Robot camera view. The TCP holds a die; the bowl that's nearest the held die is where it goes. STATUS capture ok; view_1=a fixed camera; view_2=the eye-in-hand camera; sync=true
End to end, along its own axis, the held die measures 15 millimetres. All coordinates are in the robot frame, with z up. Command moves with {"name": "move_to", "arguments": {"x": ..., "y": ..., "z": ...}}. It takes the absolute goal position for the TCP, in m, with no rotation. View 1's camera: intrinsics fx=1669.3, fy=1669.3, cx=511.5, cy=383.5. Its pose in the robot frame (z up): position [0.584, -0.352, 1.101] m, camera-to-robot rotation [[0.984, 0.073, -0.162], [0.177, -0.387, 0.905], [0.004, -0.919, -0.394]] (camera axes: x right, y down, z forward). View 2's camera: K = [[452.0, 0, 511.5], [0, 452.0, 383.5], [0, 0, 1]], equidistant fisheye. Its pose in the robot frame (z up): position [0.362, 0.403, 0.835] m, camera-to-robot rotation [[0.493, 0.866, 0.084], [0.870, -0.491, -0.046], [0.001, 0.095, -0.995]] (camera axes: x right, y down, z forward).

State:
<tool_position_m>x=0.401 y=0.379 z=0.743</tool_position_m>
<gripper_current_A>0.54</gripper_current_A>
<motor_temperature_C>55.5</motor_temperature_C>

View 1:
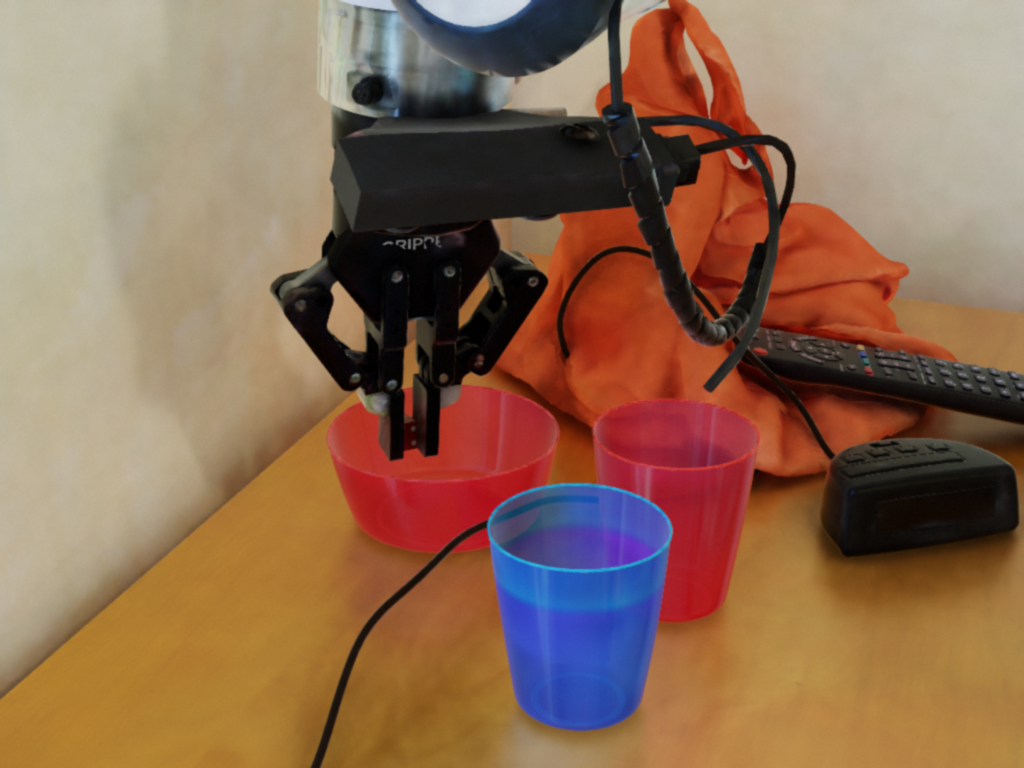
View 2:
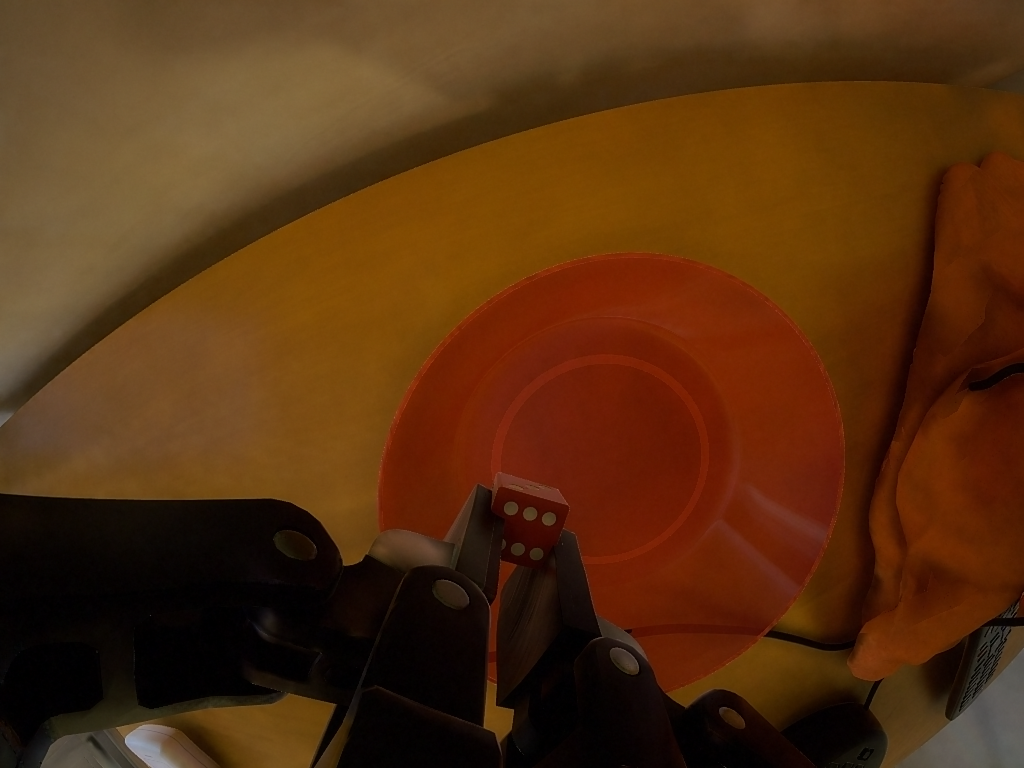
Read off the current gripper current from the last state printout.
0.54 A
